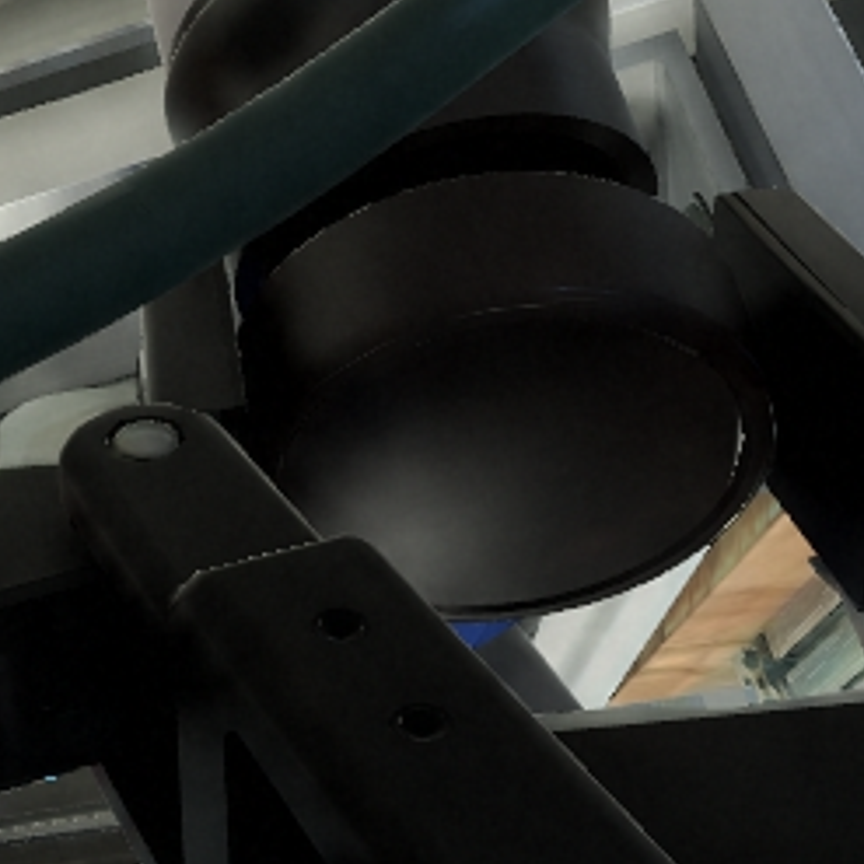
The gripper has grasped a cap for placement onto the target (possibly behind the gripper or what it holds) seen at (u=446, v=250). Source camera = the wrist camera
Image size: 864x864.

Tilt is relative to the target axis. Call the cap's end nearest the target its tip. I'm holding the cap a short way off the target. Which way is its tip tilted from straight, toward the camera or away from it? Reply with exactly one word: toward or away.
away
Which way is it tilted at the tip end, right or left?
right
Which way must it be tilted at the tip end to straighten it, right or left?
left
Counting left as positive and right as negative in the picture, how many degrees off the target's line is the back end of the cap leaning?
4.9°
